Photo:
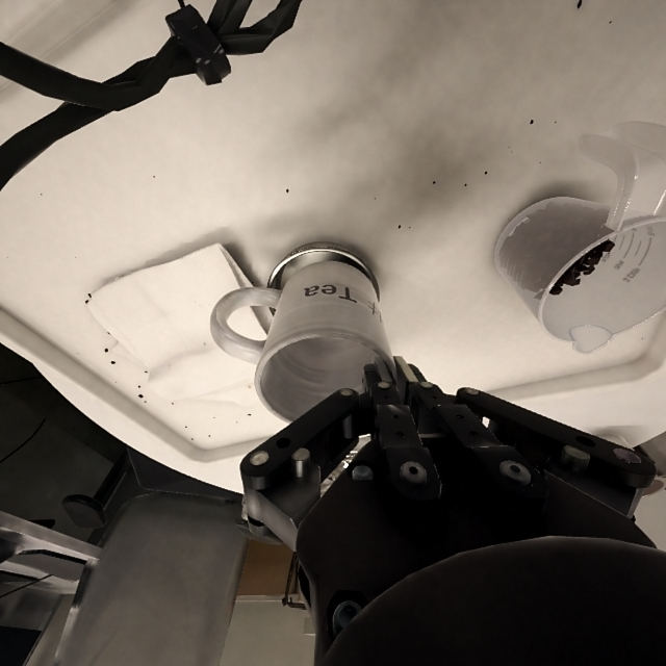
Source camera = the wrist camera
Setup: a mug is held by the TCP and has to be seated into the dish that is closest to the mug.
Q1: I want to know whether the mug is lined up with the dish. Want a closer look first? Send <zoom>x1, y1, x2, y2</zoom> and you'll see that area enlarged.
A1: <zoom>230, 190, 510, 470</zoom>
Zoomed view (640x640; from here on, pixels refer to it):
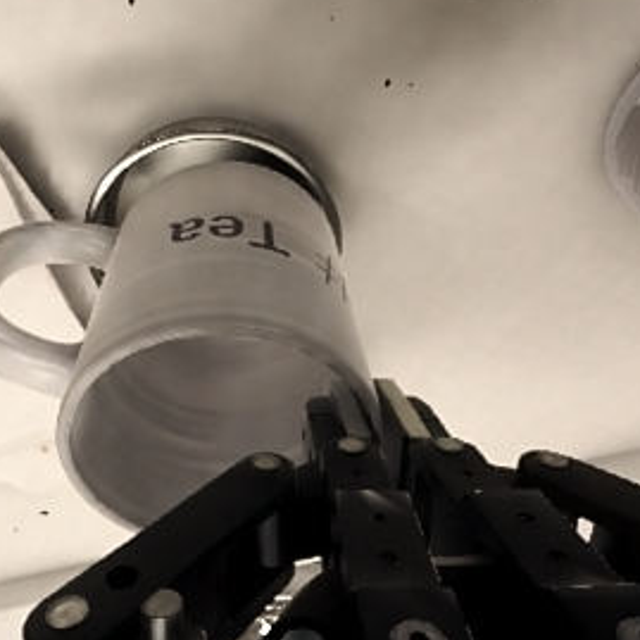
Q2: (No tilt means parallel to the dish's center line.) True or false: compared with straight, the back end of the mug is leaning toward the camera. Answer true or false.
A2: true
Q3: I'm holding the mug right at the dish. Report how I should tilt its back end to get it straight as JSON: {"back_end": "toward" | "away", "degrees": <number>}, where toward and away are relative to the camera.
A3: {"back_end": "away", "degrees": 3}
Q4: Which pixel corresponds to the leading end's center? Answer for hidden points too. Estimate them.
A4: [226, 264]
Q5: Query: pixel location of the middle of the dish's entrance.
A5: [212, 254]
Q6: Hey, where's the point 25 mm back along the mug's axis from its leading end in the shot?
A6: [225, 301]
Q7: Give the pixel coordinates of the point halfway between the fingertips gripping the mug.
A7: [356, 412]
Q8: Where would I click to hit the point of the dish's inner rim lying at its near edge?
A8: [217, 139]
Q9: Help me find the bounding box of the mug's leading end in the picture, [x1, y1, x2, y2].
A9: [118, 159, 335, 349]
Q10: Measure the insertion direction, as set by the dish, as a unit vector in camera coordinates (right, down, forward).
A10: [0.01, -0.63, 0.77]
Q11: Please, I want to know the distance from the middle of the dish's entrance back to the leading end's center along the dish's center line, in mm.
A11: 5.7
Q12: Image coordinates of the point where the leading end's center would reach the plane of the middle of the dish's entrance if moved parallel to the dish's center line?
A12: [226, 256]
